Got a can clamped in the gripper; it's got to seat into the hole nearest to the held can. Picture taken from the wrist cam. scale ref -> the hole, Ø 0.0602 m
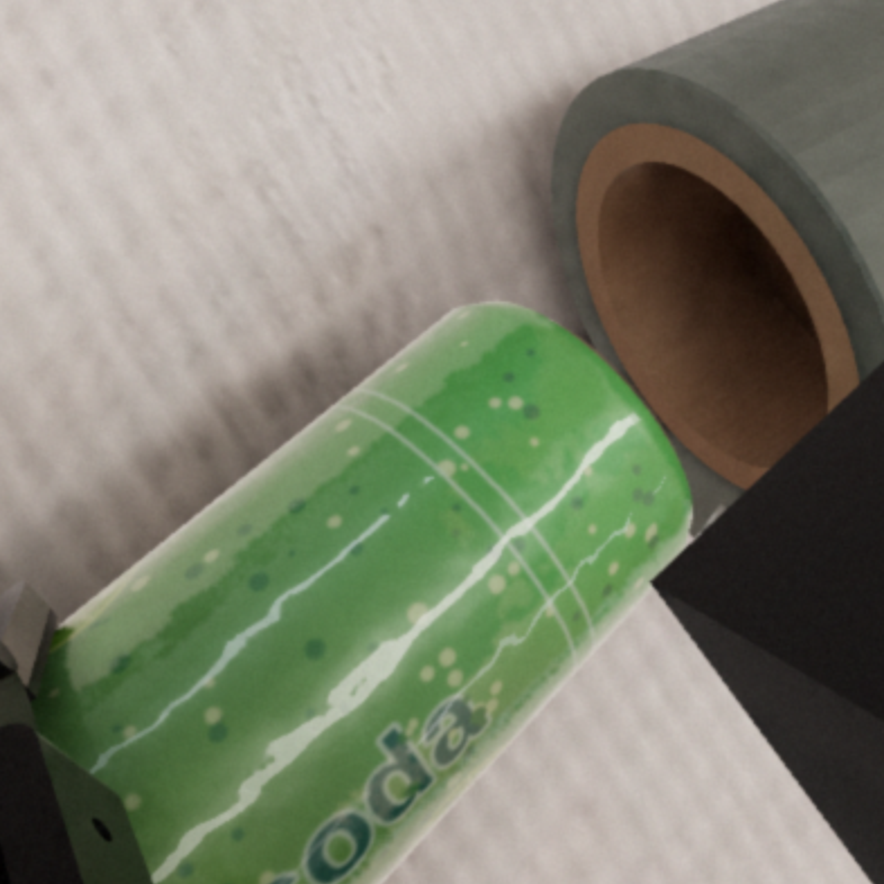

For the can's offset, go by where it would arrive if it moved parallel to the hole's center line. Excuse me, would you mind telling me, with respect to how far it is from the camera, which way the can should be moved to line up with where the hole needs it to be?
Nearer the camera
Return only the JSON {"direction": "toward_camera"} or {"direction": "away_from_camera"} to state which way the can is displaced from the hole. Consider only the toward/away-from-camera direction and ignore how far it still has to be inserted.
{"direction": "away_from_camera"}
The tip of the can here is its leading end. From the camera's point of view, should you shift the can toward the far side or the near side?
The near side
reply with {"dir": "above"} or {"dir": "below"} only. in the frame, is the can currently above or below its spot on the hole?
{"dir": "below"}
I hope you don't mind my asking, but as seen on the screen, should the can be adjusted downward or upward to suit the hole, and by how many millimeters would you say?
Upward, 4.0 mm
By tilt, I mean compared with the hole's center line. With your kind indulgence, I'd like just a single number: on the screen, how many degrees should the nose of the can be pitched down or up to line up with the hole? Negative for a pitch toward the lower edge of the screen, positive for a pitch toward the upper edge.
-11°
